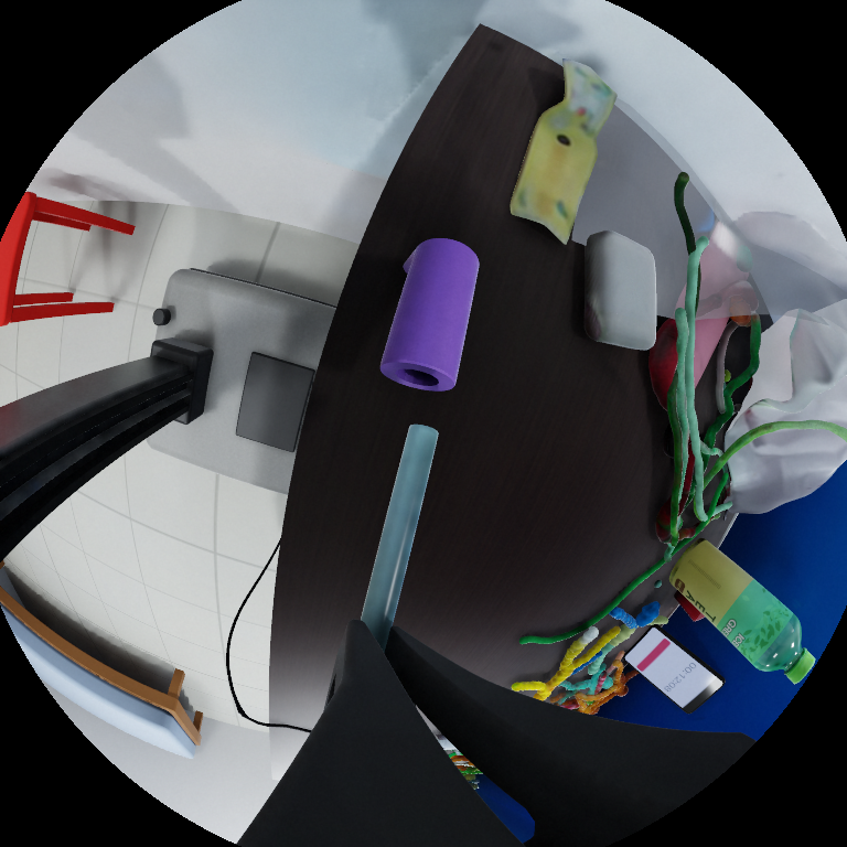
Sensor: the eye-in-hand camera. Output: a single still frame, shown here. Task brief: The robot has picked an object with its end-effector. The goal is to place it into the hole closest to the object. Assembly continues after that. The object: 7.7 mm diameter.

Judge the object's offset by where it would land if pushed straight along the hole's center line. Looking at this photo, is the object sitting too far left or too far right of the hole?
It's sitting too far right.
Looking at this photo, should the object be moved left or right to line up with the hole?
It should be moved left.
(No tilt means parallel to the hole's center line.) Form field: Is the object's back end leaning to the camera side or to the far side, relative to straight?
The back end leans 9° to the camera side.
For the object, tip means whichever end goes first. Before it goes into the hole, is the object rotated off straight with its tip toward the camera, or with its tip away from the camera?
It's rotated with its tip away from the camera.
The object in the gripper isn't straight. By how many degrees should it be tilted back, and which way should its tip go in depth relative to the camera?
9°, tip toward the camera
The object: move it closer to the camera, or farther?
Closer
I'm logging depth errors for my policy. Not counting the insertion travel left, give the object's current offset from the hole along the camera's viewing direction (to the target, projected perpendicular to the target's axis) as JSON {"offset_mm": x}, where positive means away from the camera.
{"offset_mm": 1.8}
